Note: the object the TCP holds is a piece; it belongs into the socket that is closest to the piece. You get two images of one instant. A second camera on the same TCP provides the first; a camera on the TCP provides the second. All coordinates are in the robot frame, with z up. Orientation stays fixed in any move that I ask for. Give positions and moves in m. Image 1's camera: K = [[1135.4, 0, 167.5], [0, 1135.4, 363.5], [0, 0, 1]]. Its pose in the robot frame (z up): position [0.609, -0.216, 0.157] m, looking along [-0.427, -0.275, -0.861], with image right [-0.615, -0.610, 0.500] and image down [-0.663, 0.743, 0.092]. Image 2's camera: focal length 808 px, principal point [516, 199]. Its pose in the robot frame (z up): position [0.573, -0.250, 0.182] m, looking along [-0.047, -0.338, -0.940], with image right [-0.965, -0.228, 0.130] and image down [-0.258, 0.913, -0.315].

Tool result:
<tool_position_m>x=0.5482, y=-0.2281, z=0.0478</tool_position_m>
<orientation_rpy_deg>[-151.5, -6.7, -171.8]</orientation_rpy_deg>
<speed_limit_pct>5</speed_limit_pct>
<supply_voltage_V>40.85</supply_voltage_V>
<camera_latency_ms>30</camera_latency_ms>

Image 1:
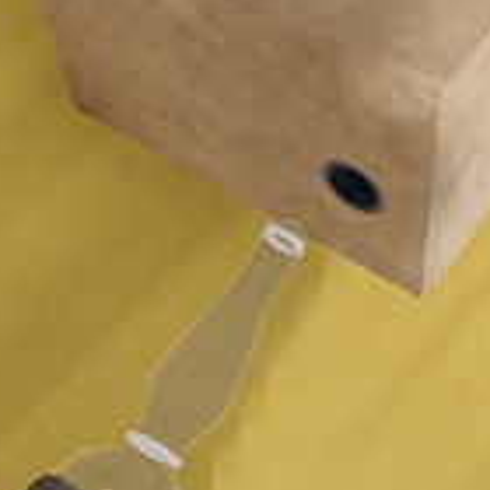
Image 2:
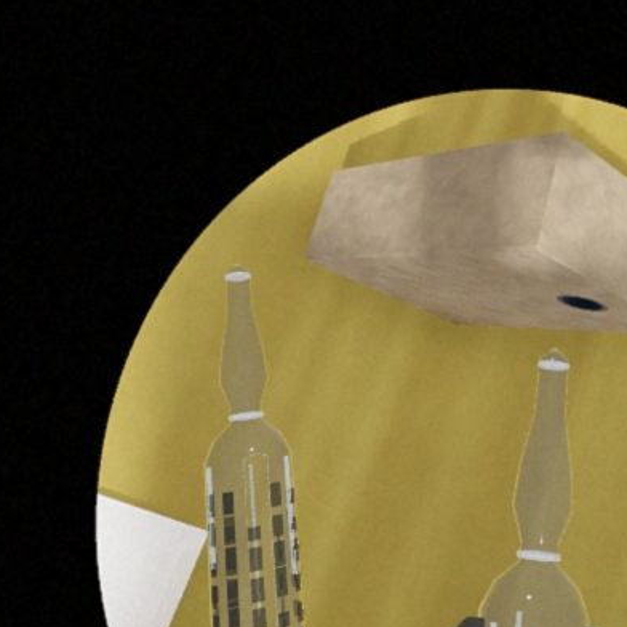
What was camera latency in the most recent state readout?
30 ms
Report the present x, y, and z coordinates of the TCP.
x=0.5482, y=-0.2281, z=0.0478
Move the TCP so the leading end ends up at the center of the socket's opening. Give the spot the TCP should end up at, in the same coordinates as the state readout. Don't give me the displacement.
x=0.5455, y=-0.2363, z=0.0486
